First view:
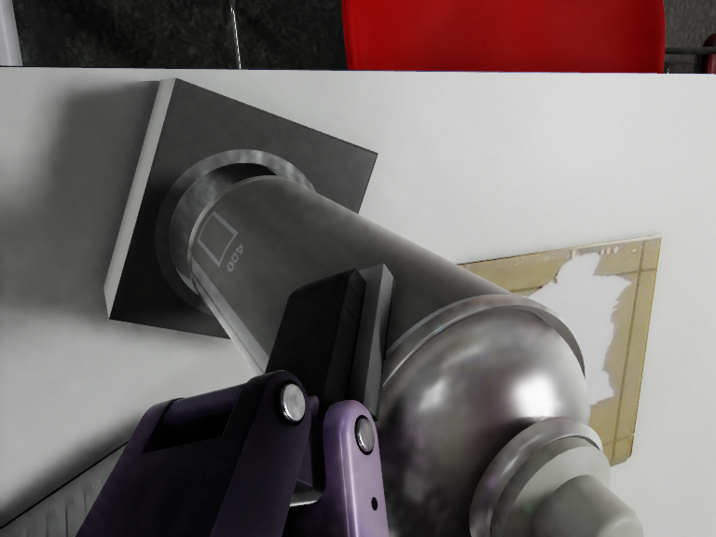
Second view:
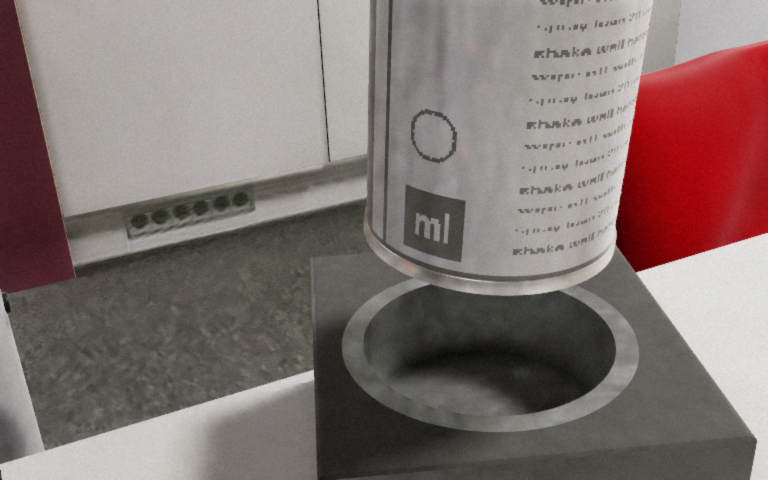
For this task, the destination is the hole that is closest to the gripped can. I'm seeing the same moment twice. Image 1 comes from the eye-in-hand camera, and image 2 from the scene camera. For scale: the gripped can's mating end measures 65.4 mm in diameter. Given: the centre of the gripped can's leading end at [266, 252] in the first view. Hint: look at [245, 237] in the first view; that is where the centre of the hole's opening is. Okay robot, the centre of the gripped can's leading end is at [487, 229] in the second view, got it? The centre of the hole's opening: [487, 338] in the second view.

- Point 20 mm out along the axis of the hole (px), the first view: [257, 247]
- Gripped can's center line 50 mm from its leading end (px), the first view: [313, 293]
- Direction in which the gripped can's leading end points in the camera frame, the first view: [-0.46, -0.31, 0.83]
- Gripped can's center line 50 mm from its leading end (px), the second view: [504, 42]
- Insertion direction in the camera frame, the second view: [0.04, 0.89, 0.45]
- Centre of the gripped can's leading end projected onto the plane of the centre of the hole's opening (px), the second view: [486, 336]
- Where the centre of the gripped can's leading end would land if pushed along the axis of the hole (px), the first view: [245, 235]

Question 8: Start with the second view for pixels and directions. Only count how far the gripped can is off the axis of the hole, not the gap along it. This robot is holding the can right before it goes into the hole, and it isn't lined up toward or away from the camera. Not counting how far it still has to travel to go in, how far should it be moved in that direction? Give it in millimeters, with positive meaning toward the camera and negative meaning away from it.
+0.8 mm

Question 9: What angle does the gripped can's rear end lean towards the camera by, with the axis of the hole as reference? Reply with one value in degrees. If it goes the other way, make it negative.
2

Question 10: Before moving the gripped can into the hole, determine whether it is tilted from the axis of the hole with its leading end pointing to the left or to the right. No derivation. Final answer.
Left

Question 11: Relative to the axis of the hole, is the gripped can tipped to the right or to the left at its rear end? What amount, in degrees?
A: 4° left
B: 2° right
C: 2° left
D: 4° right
D

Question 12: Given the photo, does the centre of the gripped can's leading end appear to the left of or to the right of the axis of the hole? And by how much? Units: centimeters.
Left, 0.04 cm
